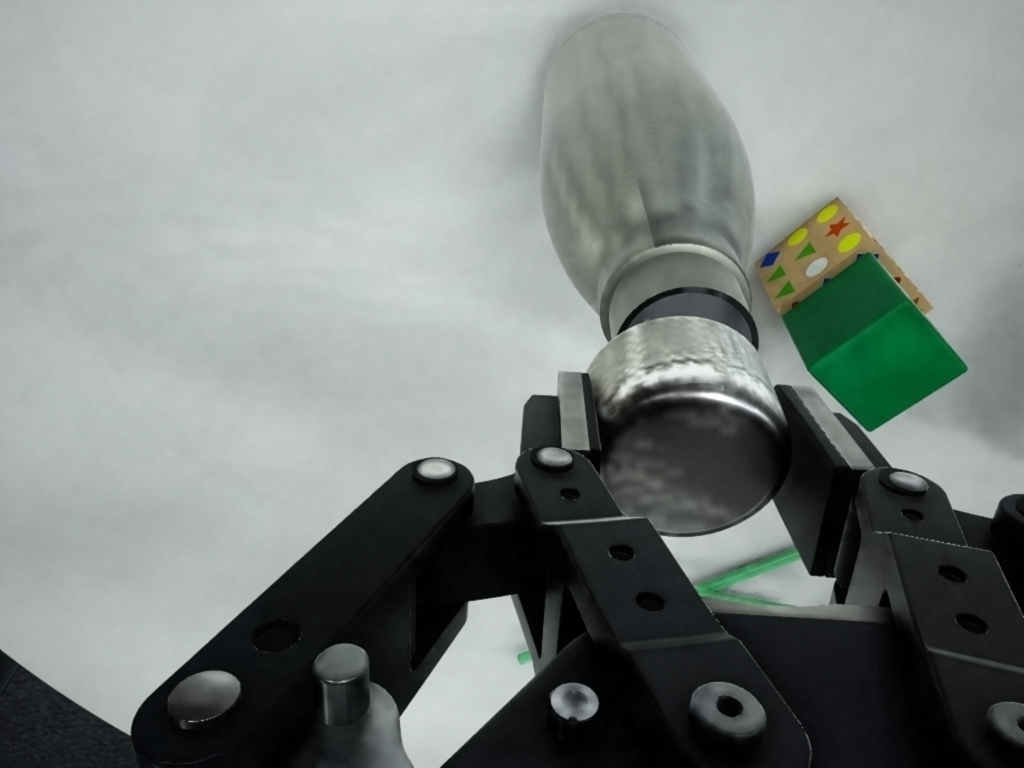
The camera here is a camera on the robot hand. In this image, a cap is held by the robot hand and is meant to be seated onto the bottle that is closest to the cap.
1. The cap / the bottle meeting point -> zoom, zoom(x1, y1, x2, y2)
zoom(520, 200, 860, 540)
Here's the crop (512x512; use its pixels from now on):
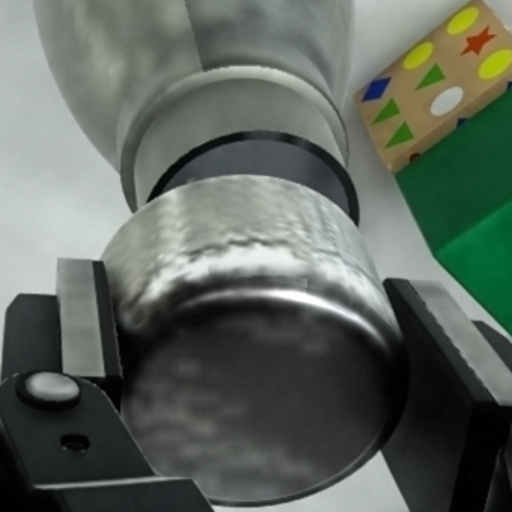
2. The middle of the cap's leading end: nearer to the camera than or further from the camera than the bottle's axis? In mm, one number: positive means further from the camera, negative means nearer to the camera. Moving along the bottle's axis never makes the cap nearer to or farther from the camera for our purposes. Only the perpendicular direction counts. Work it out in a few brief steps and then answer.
Leading end at (228, 288), bottle at (249, 227)
Gap along the axis ≈ 10.8 mm
Pushed straight on, it lands at (219, 248)
Its miss has a component of 13.1 px further from the camera
Scale that way ≈ 5.62 px/mm
Offset = 13.1 / 5.62 = 2.3 mm
Final answer: 2.3
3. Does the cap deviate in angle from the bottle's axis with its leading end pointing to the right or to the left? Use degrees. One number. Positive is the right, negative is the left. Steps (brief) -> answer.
Leading end at (228, 288)
20 mm back along its center line: (248, 378)
If it were straight, that would be at (248, 376)
The difference has a component of 0.7 px to the left
At about 7.91 px/mm, that's 0.7 / 7.91 = 0.1 mm
Its back end leans asin(0.1 / 20) = 0° that way
Final answer: 0
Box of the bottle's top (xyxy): [142, 130, 358, 314]
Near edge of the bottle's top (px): (227, 133)
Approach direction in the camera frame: [0.04, -0.56, 0.83]
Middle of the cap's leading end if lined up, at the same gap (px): (260, 267)
